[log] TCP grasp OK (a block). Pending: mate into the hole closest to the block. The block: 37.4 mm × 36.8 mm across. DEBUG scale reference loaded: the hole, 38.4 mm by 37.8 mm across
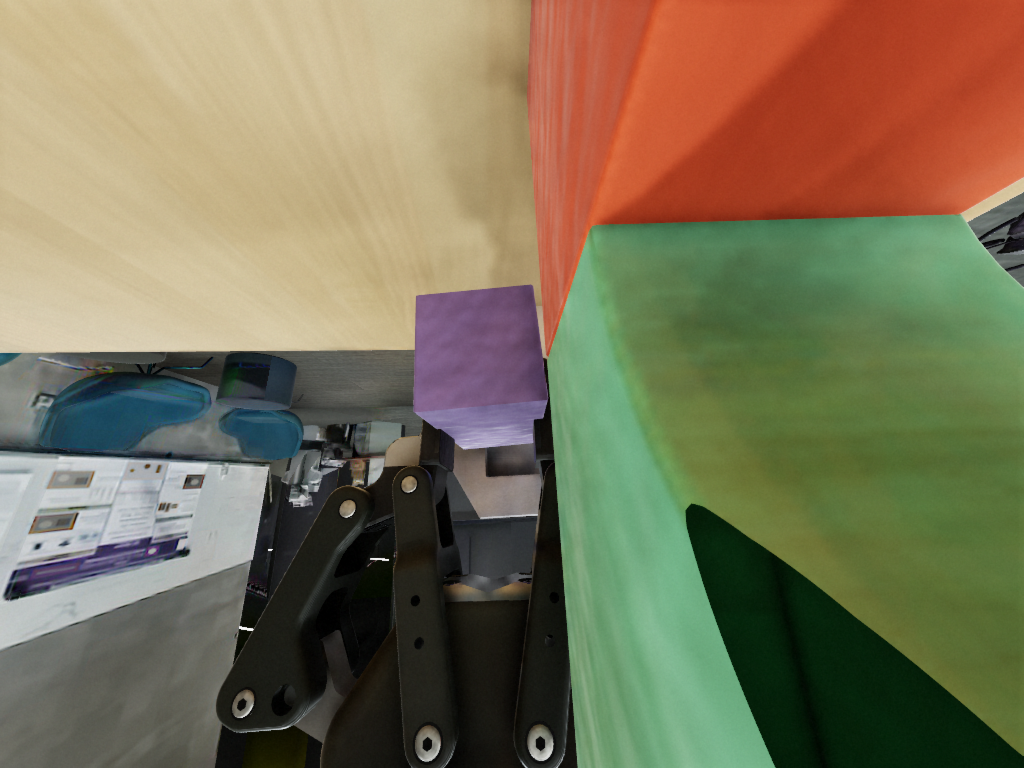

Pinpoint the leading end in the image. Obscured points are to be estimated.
(497, 409)
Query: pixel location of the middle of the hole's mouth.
(520, 437)
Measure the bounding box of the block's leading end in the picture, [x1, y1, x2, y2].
[460, 372, 537, 449]
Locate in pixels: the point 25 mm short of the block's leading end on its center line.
(492, 395)
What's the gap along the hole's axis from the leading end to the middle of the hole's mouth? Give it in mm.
Hard to tell from nearly end-on: probably 1 to 19 mm. A side view would settle it.
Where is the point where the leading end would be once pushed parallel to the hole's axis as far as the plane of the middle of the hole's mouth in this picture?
(498, 412)
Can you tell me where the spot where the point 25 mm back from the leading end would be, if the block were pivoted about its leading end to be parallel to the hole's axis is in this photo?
(494, 398)
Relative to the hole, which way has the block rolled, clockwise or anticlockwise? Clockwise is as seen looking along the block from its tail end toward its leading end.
anticlockwise
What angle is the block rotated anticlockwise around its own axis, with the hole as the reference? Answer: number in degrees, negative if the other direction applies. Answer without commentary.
2
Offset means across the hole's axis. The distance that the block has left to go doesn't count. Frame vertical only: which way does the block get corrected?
Toward the bottom
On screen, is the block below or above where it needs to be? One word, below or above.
above
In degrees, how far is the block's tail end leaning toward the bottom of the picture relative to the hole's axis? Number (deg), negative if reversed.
-3
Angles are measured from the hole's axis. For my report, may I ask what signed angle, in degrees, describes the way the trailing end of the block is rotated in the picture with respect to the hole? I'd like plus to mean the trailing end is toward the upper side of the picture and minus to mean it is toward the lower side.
+3°
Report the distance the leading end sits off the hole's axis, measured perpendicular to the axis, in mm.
17.9
